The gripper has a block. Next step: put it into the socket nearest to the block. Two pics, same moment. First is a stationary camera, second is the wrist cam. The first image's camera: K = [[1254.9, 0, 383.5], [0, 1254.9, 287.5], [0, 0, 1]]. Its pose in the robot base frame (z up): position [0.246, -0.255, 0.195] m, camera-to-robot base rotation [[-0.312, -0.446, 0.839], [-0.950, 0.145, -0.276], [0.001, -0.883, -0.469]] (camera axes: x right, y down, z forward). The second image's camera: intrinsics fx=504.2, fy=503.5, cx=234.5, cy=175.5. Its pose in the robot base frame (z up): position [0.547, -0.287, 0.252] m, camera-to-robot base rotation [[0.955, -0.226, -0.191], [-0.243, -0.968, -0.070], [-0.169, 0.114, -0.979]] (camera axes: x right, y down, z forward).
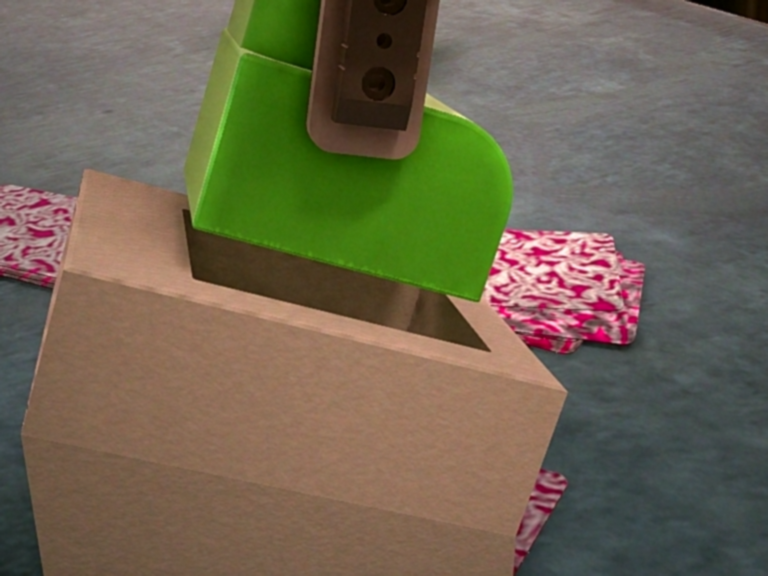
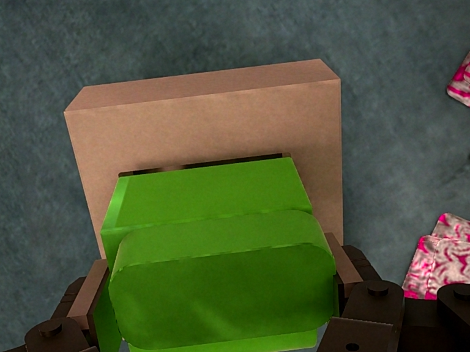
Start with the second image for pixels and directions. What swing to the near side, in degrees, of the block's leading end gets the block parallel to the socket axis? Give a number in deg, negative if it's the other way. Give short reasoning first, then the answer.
If it were straight, the block would be seen about 32° from end-on
It's seen about 33° from end-on
Its back end leans 33 - 32 = 1° to the far side, so its leading end points to the near side
Answer: -1

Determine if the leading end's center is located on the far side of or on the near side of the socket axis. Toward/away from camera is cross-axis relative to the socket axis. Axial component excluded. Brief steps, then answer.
The second image: leading end at (215, 242), socket at (215, 238)
The first image: leading end at (320, 232), socket at (325, 275)
Let g be the gap along the axis, d the offset away from the second image's camera, and s the offset to the right in the second image
s ≈ 0.1 mm
In the second image it looks 1.5 mm out along the axis: 0.53 g + 0.85 d = 1.5
In the first image it looks 8.9 mm out along the axis: 0.97 g + 0.03 d + 0.22 s = 8.9
Solving: g = 9.3 mm, d = -4.0 mm
Answer: Near side

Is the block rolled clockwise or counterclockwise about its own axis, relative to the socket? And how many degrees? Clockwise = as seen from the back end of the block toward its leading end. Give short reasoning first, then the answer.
Across its leading end, its midline runs from (134, 252) to (296, 232)
Matched to the socket, that would run from (134, 252) to (296, 232)
So it's rolled about 0°
Answer: 0°
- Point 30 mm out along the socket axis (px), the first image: (363, 151)
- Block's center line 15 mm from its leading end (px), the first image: (339, 170)
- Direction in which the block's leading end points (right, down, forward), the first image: [-0.30, 0.93, 0.22]
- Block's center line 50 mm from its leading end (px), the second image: (220, 337)
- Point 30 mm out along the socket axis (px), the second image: (217, 285)
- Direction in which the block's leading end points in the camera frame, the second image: [-0.06, -0.42, 0.90]
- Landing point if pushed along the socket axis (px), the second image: (214, 229)
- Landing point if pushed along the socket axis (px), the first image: (309, 270)
